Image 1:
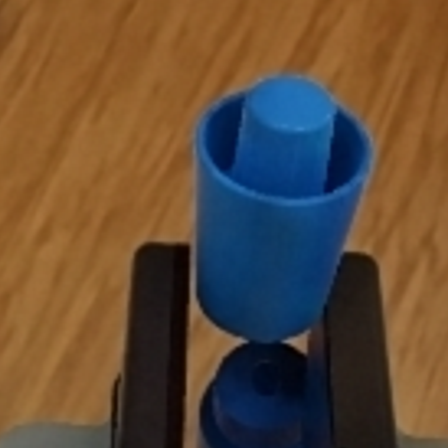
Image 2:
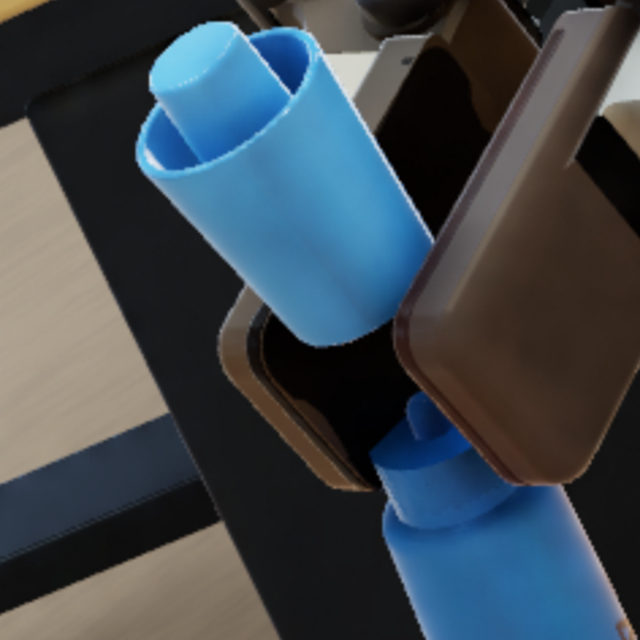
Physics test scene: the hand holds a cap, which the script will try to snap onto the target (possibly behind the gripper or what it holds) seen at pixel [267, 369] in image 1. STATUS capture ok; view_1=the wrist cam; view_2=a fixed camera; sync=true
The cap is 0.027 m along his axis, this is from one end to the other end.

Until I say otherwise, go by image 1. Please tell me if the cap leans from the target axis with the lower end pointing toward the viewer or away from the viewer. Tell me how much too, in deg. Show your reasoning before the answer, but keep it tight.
Lower end at [259, 295]
20 mm back along its center line: [281, 158]
If it were straight, that would be at [268, 186]
The difference has a component of 31.5 px away from the viewer
At about 8.03 px/mm, that's 31.5 / 8.03 = 3.9 mm
Its rear end leans asin(3.9 / 20) = 11° that way, so its lower end points toward the viewer
So: toward, 11°
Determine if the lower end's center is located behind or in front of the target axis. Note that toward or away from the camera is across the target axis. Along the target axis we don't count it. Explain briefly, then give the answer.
Image 1: lower end at [259, 295], target at [267, 369]
Image 2: lower end at [365, 287], target at [420, 396]
Let g be the gap along the axis, d the offset away from image 1's camera, and s the offset to the right in image 1
s ≈ -1.6 mm
In image 1 it looks 8.1 mm out along the axis: 0.49 g + 0.87 d + 0.01 s = 8.1
In image 2 it looks 10.4 mm out along the axis: 0.89 g - 0.29 d + 0.36 s = 10.4
Solving: g = 13.0 mm, d = 2.0 mm
So: behind
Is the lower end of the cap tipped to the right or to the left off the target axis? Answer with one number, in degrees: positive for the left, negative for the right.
+3
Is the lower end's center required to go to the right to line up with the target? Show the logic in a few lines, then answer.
Lower end at [259, 295], target at [267, 369]
Gap along the axis ≈ 13.0 mm
Pushed straight on, it lands at [255, 354]
Its miss has a component of 13.8 px to the left
Scale that way ≈ 8.51 px/mm
Offset = 13.8 / 8.51 = 1.6 mm
So: yes
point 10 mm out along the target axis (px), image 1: [271, 325]
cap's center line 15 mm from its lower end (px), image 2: [271, 162]
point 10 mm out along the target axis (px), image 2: [378, 302]
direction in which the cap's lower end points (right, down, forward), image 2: [0.54, 0.68, 0.50]
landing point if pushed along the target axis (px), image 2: [421, 411]
